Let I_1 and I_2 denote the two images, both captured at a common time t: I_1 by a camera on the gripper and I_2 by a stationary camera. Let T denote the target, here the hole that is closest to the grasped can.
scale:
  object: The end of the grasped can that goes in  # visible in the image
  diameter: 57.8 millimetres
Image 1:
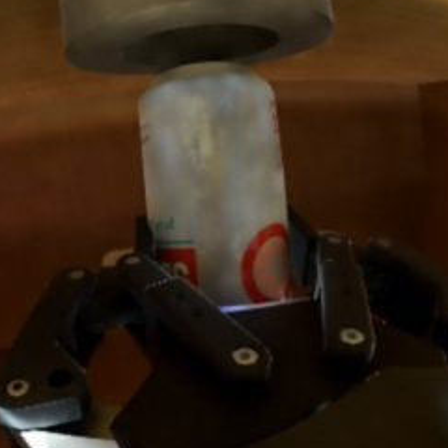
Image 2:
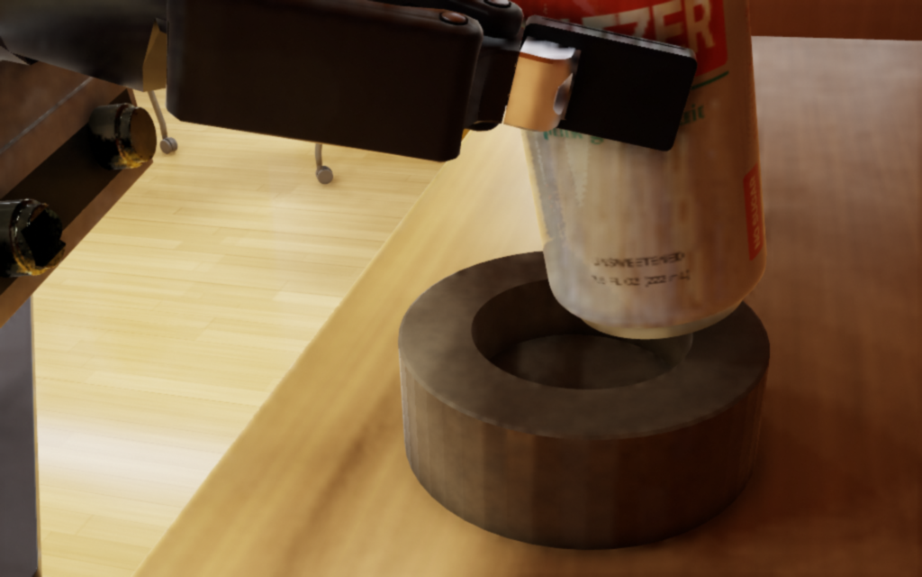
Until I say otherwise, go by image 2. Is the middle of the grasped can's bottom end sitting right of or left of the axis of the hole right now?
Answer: right
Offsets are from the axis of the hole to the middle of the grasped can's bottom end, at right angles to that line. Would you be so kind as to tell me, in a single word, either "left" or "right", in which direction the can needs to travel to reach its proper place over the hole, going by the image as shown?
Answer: left
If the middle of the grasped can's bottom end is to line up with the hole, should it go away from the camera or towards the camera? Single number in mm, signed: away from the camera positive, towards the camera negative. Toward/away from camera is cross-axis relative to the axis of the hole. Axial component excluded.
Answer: -3.9
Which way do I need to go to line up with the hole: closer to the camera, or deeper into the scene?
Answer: Closer to the camera.
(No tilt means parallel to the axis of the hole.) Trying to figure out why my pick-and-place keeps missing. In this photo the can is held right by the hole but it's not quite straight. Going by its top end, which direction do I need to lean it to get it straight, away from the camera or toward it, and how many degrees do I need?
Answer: Away from the camera, 2°
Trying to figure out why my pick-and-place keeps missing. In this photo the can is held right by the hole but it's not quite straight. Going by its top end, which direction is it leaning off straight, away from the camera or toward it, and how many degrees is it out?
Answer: Toward the camera, 2°
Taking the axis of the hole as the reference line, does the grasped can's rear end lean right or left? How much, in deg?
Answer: 10° left
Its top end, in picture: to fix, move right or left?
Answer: right
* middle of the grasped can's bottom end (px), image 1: [203, 81]
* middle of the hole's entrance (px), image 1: [200, 47]
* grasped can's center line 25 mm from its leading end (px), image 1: [209, 136]
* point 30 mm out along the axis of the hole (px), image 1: [209, 124]
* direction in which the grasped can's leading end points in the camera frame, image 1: [-0.09, -1.00, -0.01]
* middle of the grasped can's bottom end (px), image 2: [659, 294]
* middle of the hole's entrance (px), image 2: [580, 328]
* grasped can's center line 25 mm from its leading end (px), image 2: [648, 212]
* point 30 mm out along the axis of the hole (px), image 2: [584, 229]
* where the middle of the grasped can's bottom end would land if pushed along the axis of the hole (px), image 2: [656, 325]
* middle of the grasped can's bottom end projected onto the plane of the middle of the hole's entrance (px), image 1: [201, 59]
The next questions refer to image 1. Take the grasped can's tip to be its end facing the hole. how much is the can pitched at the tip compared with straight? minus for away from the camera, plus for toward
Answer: -10°
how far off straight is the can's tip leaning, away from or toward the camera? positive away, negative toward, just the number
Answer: +10°
